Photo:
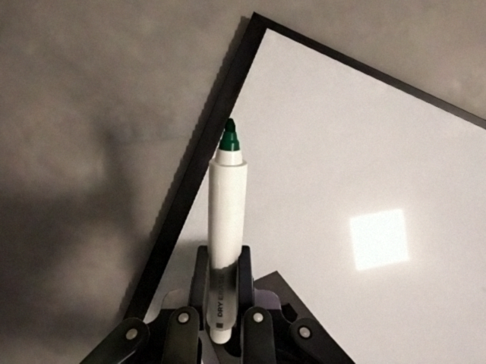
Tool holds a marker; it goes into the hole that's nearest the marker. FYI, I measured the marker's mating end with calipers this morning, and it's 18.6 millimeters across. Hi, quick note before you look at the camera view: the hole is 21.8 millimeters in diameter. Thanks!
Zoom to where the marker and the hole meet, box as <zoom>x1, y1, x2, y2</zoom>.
<zoom>150, 234, 280, 364</zoom>
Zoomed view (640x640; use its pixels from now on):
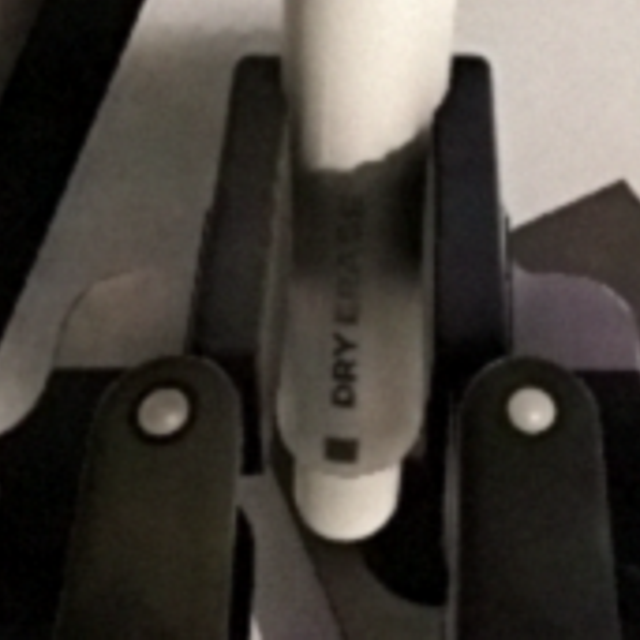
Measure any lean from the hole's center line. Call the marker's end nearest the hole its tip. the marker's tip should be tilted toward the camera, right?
no
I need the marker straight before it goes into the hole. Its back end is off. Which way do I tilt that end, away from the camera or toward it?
Toward the camera.
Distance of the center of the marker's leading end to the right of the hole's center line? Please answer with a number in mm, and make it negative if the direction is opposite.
-11.7
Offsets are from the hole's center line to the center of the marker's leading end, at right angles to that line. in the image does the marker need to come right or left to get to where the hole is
right
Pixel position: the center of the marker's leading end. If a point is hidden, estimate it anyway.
[346, 496]
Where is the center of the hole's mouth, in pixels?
[436, 514]
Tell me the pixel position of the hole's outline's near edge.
[433, 606]
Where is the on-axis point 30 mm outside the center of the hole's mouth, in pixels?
[449, 376]
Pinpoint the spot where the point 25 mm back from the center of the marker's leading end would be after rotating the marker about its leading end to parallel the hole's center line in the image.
[350, 379]
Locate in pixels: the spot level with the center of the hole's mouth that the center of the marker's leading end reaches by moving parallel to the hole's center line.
[346, 511]
